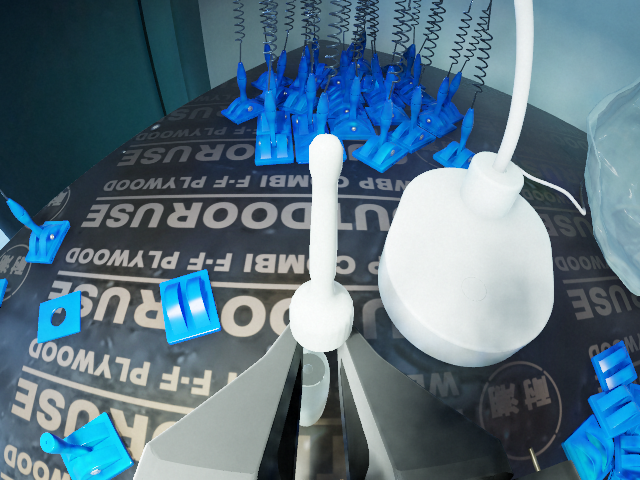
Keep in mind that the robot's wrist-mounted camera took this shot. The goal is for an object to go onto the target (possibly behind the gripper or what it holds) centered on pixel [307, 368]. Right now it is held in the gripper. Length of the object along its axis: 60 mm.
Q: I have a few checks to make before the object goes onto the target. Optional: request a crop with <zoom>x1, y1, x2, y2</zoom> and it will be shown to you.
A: <zoom>260, 240, 420, 400</zoom>
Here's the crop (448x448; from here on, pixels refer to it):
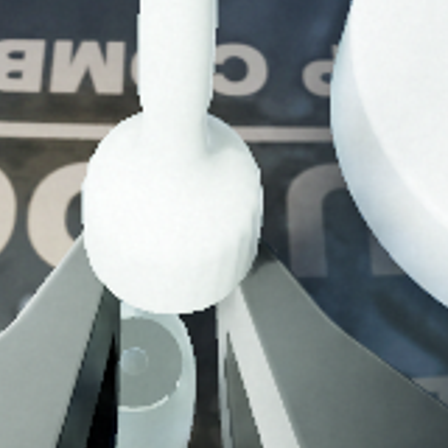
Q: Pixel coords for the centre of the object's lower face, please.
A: [171, 234]
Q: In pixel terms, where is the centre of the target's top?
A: [133, 358]
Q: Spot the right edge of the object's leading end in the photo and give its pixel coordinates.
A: [258, 235]
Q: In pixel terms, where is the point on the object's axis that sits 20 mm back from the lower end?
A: [174, 132]
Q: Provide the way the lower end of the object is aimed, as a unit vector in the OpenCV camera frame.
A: [-0.01, 0.65, 0.76]
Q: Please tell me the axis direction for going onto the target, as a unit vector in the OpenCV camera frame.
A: [-0.02, 0.63, 0.78]
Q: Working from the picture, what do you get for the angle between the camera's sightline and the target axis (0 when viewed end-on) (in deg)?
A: 16
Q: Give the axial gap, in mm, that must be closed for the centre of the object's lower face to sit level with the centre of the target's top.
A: 35.1 mm
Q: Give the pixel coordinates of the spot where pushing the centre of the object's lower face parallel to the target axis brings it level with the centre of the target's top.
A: [164, 336]
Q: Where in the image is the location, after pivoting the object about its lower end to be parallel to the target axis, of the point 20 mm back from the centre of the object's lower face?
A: [178, 138]
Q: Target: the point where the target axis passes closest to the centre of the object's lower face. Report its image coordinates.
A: [130, 262]
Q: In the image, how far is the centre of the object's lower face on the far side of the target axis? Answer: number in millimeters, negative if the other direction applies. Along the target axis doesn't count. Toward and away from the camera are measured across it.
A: +3.3
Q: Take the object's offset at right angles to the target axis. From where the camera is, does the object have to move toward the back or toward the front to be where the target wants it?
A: front
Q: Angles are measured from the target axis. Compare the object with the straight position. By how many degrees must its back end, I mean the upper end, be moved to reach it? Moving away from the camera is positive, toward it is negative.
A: -2°
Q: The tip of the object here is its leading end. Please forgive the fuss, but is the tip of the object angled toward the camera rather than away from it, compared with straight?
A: Yes
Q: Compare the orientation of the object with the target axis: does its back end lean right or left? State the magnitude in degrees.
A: 1 deg left
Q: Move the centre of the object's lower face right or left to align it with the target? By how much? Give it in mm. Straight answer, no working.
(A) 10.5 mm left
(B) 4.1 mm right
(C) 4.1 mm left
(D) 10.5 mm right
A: C
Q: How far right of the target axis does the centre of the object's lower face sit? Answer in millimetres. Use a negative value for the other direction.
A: +4.1
